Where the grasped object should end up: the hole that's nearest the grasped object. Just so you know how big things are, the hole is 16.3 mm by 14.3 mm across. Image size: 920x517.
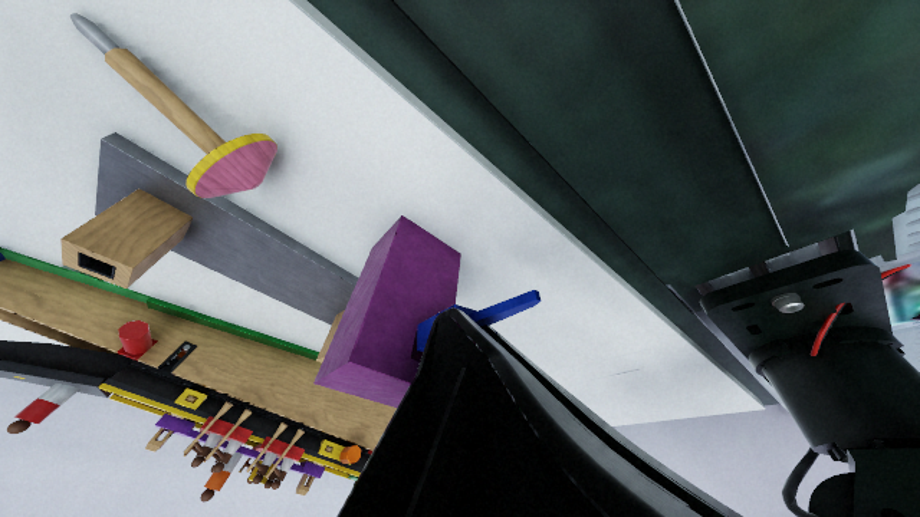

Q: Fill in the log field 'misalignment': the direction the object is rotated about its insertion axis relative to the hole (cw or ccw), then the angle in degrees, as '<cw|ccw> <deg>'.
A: ccw 12
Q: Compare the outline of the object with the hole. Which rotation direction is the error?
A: Counterclockwise
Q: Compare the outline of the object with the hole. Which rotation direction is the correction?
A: Clockwise
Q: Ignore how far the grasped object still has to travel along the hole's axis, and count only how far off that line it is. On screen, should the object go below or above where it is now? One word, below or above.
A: below
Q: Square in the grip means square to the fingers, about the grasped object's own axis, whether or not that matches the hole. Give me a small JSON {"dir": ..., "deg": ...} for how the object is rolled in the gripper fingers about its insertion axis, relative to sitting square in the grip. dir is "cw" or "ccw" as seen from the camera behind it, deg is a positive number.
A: {"dir": "ccw", "deg": 11}
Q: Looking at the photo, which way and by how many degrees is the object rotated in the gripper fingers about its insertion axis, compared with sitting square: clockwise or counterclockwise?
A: counterclockwise, 11°
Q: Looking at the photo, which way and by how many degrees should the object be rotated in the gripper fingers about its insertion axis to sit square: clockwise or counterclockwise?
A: clockwise, 11°
